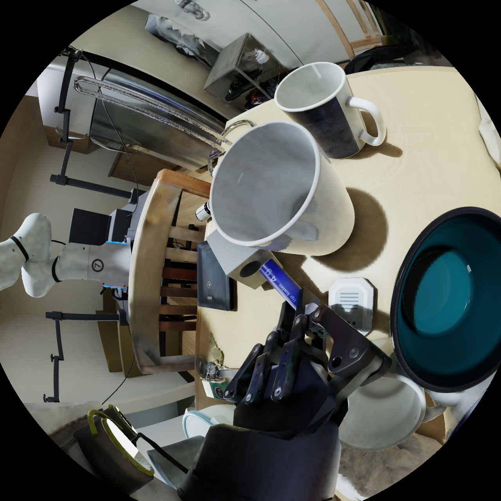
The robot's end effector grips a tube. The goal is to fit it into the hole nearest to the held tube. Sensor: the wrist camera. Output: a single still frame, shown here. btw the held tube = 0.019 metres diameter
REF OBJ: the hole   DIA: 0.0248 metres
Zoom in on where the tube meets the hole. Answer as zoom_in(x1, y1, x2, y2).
zoom_in(220, 220, 320, 320)
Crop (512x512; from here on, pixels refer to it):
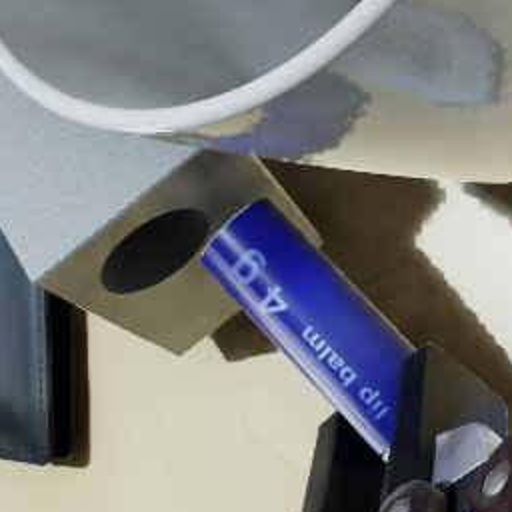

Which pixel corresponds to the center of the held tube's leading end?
(234, 230)

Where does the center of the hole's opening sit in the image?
(156, 252)

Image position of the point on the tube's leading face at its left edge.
(199, 262)

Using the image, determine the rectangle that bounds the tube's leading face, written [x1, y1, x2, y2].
[198, 196, 268, 263]

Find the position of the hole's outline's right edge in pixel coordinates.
(207, 216)

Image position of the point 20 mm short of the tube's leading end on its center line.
(302, 302)

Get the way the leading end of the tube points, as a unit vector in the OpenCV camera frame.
[-0.65, -0.68, 0.34]

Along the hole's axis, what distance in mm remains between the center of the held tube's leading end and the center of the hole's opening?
4 mm

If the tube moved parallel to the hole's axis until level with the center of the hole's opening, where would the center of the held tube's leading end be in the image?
(223, 216)

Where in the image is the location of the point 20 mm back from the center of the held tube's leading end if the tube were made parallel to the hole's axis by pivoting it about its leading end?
(290, 305)

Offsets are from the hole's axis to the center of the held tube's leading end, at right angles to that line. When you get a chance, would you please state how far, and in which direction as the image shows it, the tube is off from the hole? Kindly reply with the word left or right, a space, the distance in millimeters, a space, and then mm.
right 15 mm

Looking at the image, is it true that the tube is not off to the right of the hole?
No

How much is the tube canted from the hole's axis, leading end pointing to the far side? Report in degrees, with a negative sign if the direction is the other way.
-12

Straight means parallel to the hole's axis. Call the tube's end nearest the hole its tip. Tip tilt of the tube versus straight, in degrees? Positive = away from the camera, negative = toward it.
-12°

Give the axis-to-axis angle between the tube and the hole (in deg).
14
